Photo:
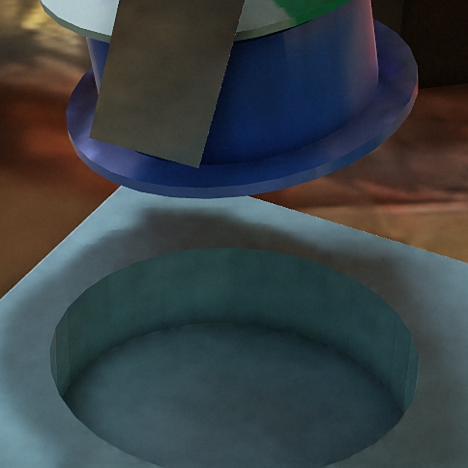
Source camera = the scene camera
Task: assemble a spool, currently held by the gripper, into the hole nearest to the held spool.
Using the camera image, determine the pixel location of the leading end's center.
[240, 98]

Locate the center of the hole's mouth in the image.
[233, 353]

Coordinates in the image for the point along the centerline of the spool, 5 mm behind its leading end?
[236, 71]

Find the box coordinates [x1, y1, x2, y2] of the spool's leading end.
[68, 12, 417, 198]

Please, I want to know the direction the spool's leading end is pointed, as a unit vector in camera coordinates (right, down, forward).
[0.18, 0.82, 0.54]

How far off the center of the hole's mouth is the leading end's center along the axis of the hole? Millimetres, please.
33.1 mm

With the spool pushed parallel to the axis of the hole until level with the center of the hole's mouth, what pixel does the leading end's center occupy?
[234, 266]

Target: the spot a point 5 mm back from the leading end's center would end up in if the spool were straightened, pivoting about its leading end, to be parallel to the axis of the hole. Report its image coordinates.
[241, 71]

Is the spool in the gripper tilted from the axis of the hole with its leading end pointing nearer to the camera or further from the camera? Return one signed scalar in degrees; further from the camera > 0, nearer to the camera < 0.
1

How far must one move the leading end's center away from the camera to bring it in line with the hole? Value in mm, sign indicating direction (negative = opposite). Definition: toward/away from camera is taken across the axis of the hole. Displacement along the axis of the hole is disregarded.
-23.7

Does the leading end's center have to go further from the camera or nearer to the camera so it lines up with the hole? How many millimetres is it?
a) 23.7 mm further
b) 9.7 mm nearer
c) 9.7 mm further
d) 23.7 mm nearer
d
